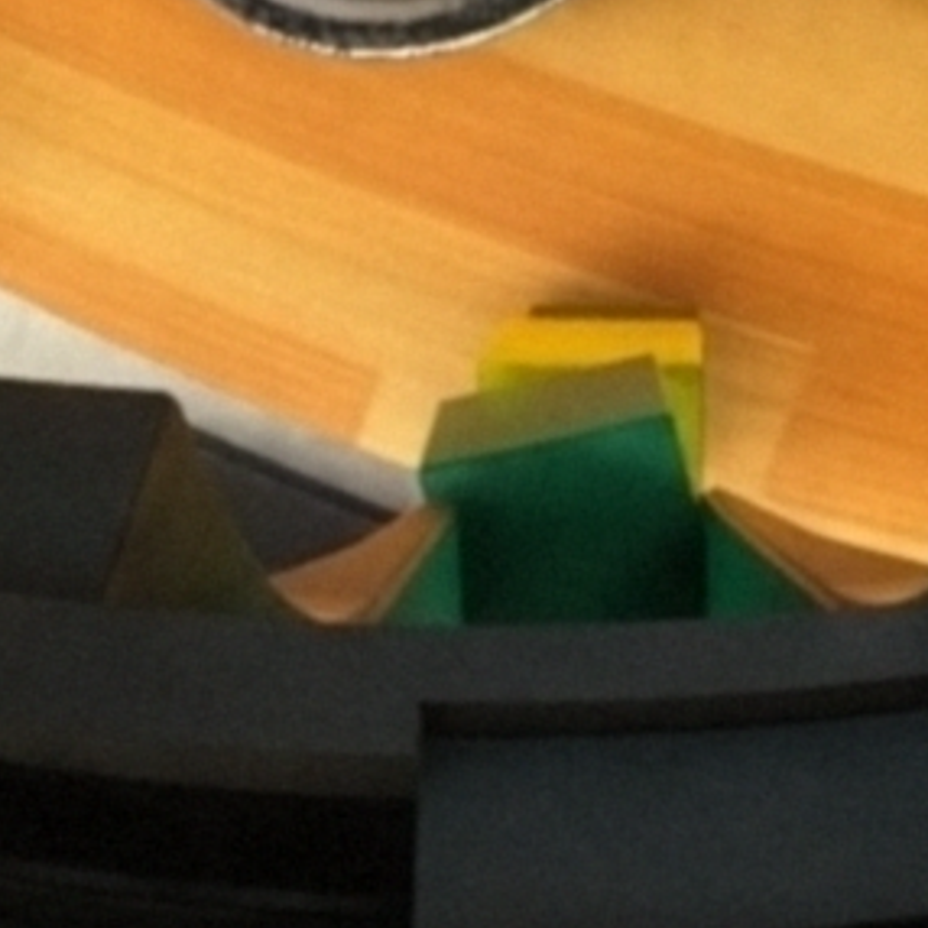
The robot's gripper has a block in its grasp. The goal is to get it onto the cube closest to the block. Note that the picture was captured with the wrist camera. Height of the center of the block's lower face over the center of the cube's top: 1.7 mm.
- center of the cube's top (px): (588, 469)
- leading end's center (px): (572, 475)
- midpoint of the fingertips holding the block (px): (571, 519)
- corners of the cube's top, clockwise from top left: (474, 361), (702, 365), (700, 571), (477, 565)
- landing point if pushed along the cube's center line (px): (573, 471)

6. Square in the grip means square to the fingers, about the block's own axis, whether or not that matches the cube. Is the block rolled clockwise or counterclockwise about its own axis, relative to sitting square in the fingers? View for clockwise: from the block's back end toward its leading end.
counterclockwise

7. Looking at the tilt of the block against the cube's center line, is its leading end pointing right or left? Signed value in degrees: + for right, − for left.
-5.0

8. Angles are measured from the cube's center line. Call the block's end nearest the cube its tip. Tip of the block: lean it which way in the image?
Right

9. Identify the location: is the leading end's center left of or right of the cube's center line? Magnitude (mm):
left, 1.8 mm

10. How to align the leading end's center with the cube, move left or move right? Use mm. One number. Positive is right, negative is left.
1.8

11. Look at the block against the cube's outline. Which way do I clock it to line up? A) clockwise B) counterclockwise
A

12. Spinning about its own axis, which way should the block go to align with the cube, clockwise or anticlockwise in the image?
It should go clockwise.
